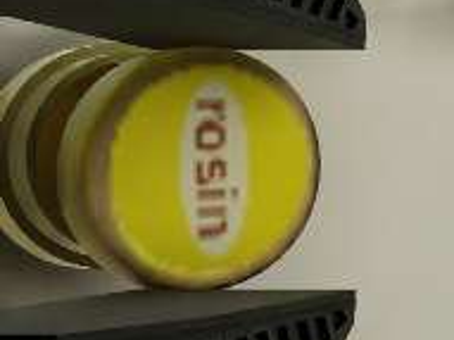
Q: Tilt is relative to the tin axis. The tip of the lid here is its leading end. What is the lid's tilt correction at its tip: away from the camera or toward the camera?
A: The tip needs 3° away from the camera.
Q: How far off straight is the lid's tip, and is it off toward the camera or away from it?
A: 3°, toward the camera
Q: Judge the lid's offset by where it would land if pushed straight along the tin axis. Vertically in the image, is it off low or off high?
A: Low
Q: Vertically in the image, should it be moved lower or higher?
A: Higher
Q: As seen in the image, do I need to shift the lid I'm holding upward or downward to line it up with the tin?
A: upward
